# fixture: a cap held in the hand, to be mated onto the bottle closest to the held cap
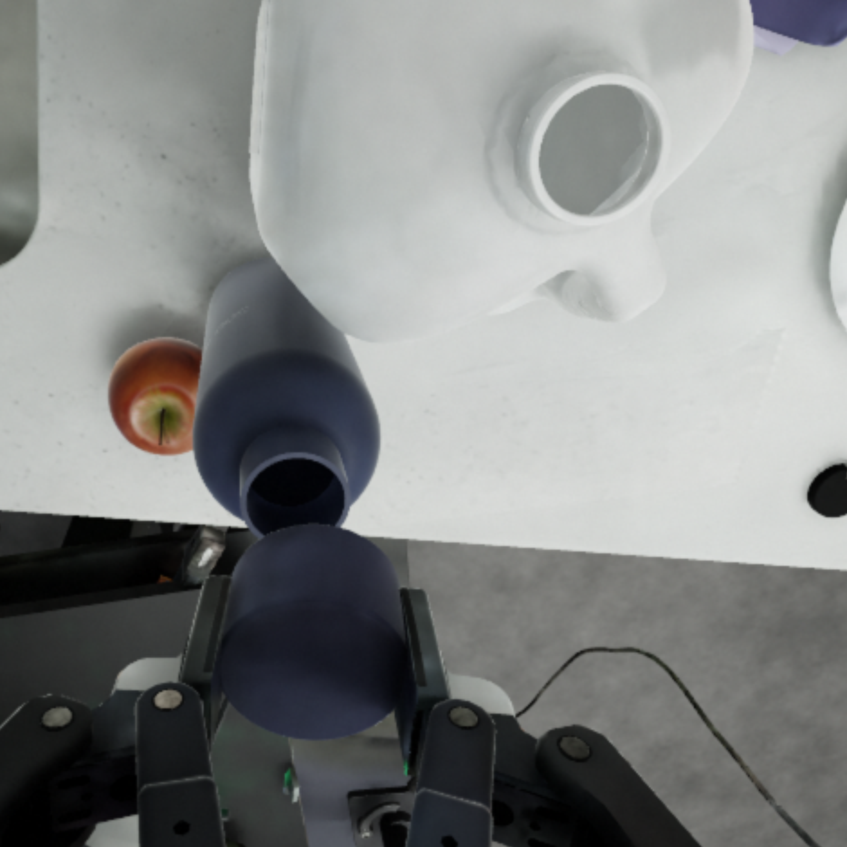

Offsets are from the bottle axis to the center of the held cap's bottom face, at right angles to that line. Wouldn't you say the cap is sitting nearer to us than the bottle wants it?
Yes
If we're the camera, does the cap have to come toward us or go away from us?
away from us
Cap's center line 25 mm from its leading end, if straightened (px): (325, 662)
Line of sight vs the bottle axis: 30 degrees
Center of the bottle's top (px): (295, 502)
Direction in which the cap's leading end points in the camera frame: [0.04, -0.47, 0.88]
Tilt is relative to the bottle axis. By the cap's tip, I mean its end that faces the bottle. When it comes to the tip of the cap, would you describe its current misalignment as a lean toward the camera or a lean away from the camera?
Toward
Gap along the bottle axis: 60.9 mm
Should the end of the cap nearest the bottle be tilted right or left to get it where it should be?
left
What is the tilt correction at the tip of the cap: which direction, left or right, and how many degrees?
Left, 7°
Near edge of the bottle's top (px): (288, 452)
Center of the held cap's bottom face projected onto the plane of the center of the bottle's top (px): (297, 477)
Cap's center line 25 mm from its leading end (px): (312, 667)
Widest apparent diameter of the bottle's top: 112 px
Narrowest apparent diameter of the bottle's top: 96 px
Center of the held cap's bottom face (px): (314, 592)
